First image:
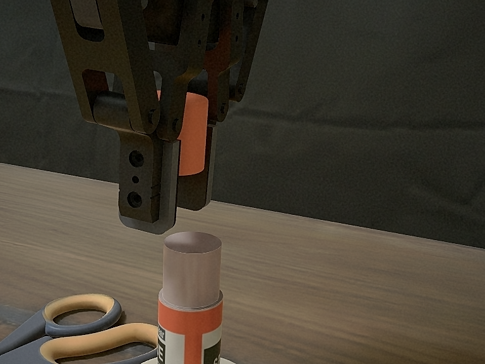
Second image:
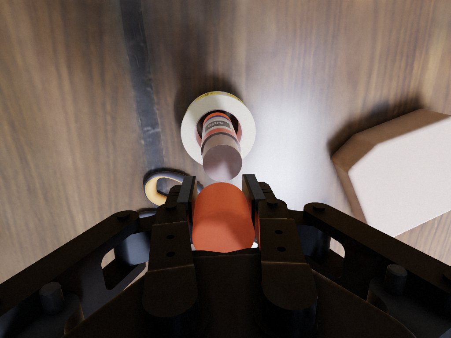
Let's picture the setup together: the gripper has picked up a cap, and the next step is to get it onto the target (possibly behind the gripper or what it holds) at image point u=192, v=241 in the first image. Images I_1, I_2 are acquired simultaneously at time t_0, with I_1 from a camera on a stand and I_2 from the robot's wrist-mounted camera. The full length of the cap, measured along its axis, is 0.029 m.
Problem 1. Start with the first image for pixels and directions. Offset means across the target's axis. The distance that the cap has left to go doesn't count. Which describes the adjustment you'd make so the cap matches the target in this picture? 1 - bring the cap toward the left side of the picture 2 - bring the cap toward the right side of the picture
2
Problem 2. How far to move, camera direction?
7.7 mm toward the camera.
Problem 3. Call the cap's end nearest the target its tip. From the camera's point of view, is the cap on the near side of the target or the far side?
The far side.
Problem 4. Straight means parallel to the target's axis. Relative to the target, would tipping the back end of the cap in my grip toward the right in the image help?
No
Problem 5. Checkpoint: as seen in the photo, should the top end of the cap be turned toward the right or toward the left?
left
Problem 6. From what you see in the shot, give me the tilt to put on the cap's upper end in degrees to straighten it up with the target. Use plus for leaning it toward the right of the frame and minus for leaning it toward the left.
-2°
